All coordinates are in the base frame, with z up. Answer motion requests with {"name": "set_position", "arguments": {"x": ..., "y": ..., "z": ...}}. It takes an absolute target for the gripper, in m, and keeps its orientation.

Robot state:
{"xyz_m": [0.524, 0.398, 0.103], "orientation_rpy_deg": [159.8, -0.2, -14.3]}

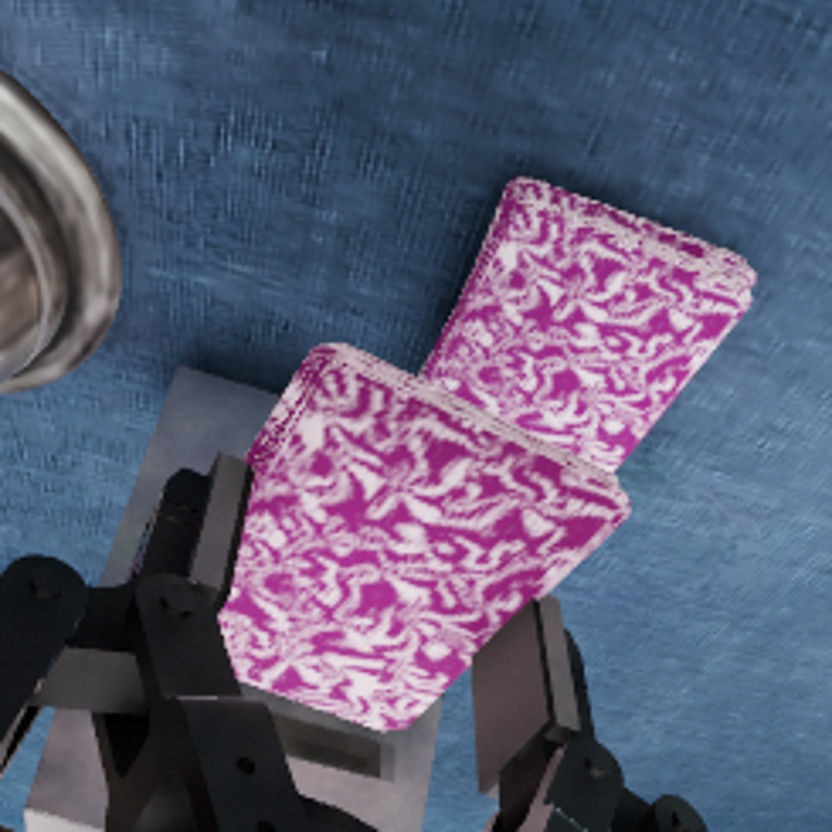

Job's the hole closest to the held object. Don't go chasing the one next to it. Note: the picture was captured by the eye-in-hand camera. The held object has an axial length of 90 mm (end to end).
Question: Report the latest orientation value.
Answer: [159.8, -0.2, -14.3]

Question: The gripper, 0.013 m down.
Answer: {"name": "set_position", "arguments": {"x": 0.524, "y": 0.398, "z": 0.090}}
